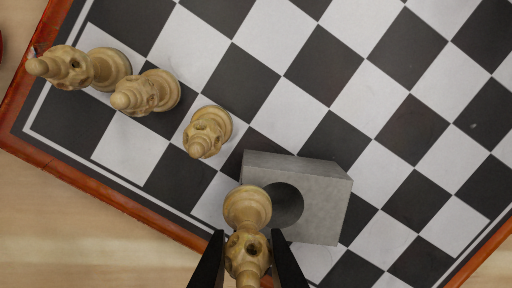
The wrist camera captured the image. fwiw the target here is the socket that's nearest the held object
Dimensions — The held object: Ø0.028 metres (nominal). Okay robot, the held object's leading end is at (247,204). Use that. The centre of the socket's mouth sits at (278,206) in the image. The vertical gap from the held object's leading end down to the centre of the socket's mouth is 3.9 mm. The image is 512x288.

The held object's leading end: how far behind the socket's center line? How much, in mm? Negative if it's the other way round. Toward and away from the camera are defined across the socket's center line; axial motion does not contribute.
-5.7

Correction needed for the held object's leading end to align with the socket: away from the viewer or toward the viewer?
away

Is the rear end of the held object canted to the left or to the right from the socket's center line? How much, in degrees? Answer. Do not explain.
left, 1.3°

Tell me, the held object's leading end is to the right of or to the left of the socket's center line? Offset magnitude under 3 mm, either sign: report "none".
left

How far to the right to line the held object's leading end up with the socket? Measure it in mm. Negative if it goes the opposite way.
18.2

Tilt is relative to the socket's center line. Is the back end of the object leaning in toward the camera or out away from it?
away

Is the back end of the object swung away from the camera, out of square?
Yes

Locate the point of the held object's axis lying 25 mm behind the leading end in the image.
(247,231)

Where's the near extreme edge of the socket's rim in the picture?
(276,182)

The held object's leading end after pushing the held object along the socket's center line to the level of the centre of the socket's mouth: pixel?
(247,201)
